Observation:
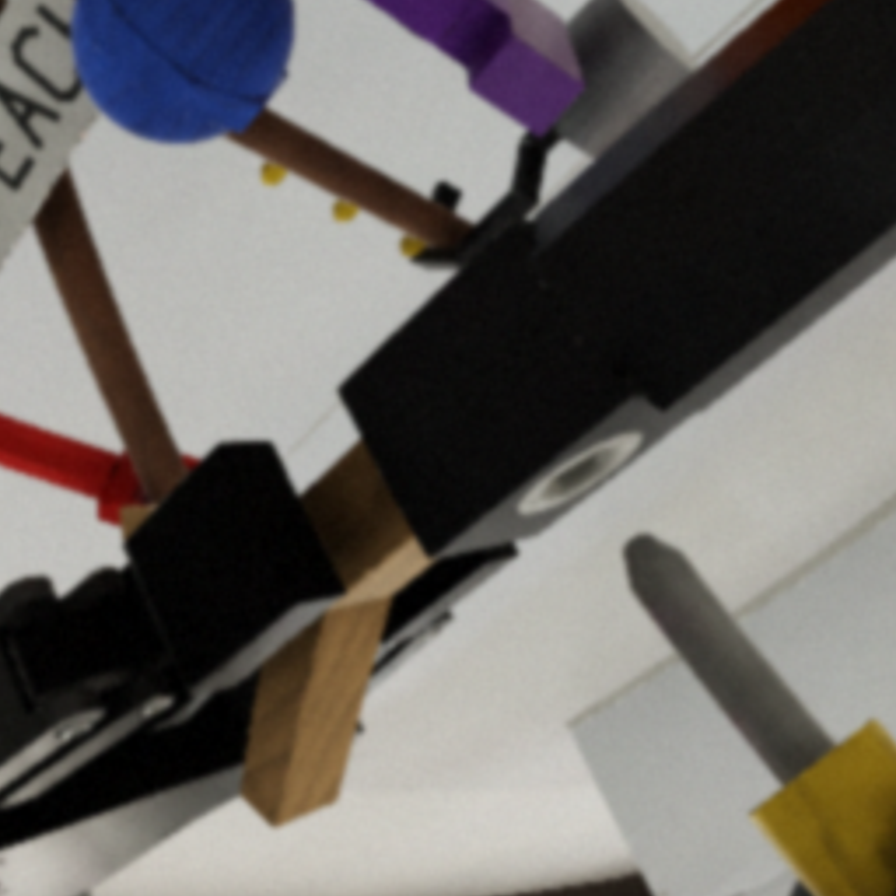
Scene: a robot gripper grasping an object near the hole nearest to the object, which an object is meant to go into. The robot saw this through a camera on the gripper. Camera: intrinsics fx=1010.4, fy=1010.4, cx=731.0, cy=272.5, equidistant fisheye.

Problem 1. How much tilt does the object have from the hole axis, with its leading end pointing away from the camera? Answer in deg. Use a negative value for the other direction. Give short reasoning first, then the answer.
If it were straight, the object would be seen about 82° from end-on
It's seen about 74° from end-on
Its rear end leans 82 - 74 = 8° nearer to the camera, so its leading end points further from the camera
Final answer: 8
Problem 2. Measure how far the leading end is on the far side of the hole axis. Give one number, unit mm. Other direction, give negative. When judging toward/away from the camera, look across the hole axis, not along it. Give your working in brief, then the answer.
Leading end at [633, 540], hole at [580, 473]
Gap along the axis ≈ 7.6 mm
Pushed straight in, it lands at [592, 477]
Its miss has a component of 9.7 px further from the camera
Scale that way ≈ 2.21 px/mm
Offset = 9.7 / 2.21 = 4.4 mm
Final answer: 4.4
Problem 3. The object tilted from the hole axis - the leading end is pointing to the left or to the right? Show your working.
Leading end at [633, 540]
30 mm back along its center line: [823, 781]
If it were straight, that would be at [804, 789]
The difference has a component of 19.5 px to the right
At about 10.52 px/mm, that's 19.5 / 10.52 = 1.9 mm
Its rear end leans asin(1.9 / 30) = 4° that way, so its leading end points to the left
Final answer: left
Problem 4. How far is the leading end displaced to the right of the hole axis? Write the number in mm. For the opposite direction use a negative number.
0.8
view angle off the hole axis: 77 degrees
